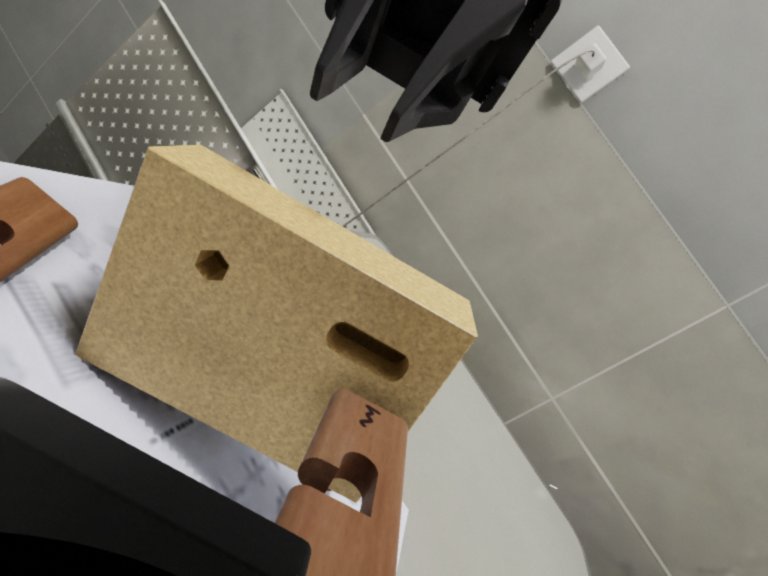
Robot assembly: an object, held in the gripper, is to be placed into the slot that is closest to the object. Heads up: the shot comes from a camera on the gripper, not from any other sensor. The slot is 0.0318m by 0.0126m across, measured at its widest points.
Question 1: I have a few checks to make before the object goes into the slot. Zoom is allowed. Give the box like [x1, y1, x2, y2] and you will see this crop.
[150, 156, 570, 576]
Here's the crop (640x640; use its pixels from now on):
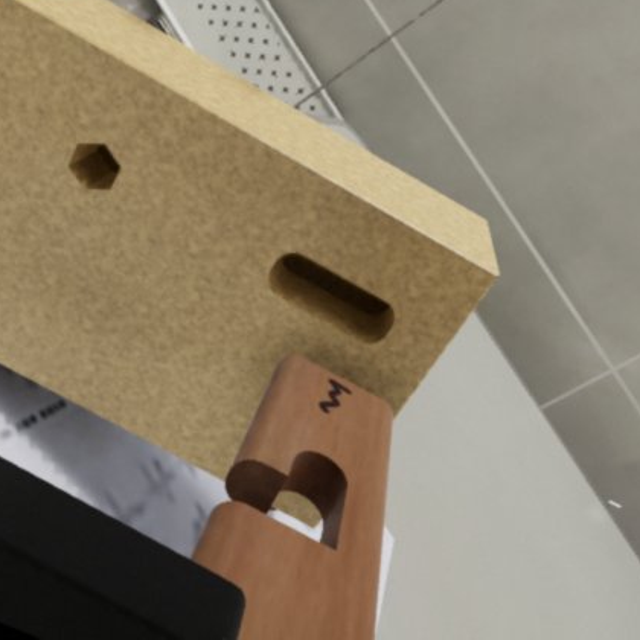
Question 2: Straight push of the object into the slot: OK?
No. Swing the object's back end 6° to the far side, pivoting on its leading end. Twist it 3° clockwise, as seen from its back end. Shift the object 5.9 mm left and 16.2 mm to the near side. Then slide it straight in.
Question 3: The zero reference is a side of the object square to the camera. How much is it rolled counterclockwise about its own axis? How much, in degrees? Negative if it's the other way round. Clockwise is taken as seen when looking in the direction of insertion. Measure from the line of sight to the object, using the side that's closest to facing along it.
-14
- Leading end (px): [333, 395]
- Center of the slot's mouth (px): [331, 299]
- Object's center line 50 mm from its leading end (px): [291, 558]
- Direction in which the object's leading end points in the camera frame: [0.10, -0.23, 0.97]
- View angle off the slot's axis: 28°
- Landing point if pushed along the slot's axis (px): [340, 362]
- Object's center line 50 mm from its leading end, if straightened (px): [292, 584]
